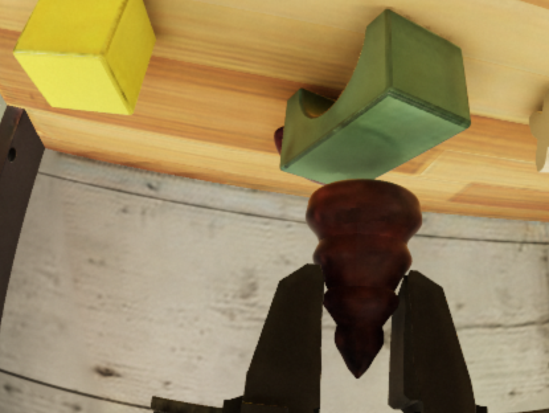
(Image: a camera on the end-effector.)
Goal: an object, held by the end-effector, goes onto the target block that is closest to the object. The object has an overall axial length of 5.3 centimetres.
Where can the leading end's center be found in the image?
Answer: (364, 195)
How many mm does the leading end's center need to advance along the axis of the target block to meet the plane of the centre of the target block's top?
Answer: 12.9 mm
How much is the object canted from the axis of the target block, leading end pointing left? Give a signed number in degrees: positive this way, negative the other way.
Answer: -1
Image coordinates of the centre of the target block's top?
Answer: (366, 152)
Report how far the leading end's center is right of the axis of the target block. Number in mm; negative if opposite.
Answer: -0.2
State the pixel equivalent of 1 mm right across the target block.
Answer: 3.3
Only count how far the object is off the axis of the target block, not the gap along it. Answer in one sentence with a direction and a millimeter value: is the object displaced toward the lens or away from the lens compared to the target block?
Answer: It is displaced 2.2 mm away from the lens.
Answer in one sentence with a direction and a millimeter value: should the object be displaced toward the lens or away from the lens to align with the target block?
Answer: It should be displaced 2.2 mm toward the lens.
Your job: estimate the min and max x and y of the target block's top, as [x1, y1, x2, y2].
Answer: [277, 91, 474, 192]
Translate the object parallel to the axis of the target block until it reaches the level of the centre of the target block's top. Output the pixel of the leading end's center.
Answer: (365, 155)
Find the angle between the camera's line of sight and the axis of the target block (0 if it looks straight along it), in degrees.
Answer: 64
